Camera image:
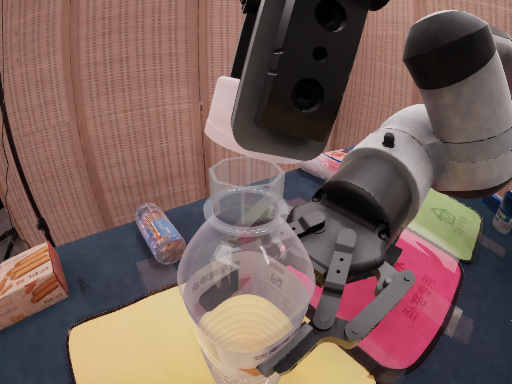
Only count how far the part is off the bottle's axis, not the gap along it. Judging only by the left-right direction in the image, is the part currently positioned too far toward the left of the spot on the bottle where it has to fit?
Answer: No

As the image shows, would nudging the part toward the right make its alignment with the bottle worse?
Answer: Yes

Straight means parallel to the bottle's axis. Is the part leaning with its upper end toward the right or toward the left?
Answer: Its upper end is leaning toward the right.

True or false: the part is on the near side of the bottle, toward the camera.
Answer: True

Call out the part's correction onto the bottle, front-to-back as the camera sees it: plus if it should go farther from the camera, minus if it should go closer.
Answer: +3.7 mm

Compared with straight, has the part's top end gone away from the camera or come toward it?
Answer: Away

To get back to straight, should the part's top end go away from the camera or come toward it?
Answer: Toward
